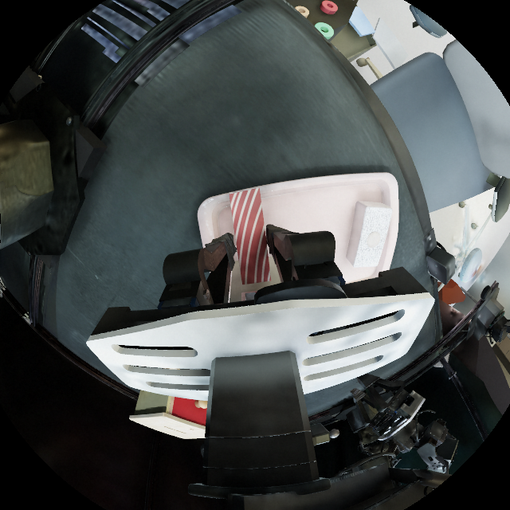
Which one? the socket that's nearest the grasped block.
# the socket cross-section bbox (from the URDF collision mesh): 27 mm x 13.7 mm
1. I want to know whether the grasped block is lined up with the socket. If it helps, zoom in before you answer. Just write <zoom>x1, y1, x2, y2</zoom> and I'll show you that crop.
<zoom>170, 160, 320, 310</zoom>
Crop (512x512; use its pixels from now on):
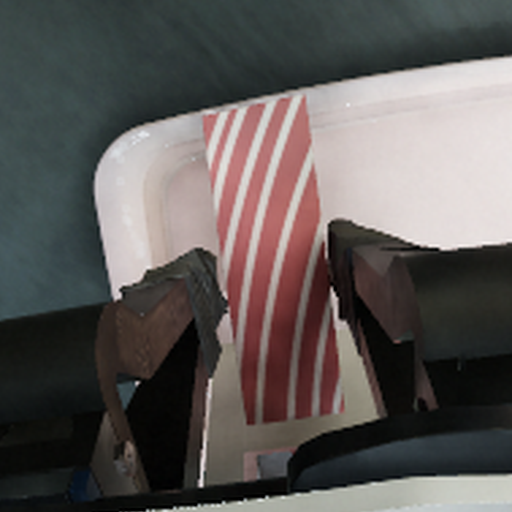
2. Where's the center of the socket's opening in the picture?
(311, 466)
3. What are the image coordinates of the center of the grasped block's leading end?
(295, 412)
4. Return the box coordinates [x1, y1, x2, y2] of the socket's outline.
[256, 442, 371, 491]
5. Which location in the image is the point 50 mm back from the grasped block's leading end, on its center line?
(266, 214)
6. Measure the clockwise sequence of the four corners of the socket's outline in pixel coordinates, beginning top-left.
(256, 455), (363, 442), (371, 477), (256, 491)
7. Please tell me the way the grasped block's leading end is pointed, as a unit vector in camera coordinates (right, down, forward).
[0.14, 0.97, 0.20]
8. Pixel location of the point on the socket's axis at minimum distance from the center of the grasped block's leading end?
(309, 446)
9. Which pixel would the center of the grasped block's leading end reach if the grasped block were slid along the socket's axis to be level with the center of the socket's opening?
(298, 432)
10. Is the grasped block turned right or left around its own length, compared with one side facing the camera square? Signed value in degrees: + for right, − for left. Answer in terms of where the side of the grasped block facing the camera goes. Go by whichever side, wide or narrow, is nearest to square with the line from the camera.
-1
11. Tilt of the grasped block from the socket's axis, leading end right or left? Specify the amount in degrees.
Right, 1 degree
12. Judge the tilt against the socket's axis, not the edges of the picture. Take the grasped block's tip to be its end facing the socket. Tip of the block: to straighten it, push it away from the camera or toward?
Away
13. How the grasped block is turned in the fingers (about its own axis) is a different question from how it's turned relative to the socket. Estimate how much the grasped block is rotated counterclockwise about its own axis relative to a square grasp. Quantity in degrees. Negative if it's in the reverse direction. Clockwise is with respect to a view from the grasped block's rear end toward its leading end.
+1
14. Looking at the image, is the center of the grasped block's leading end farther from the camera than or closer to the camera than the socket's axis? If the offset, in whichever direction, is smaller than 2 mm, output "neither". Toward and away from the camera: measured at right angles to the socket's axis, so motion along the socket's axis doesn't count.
Farther
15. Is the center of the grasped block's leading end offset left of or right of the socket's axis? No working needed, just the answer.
Left
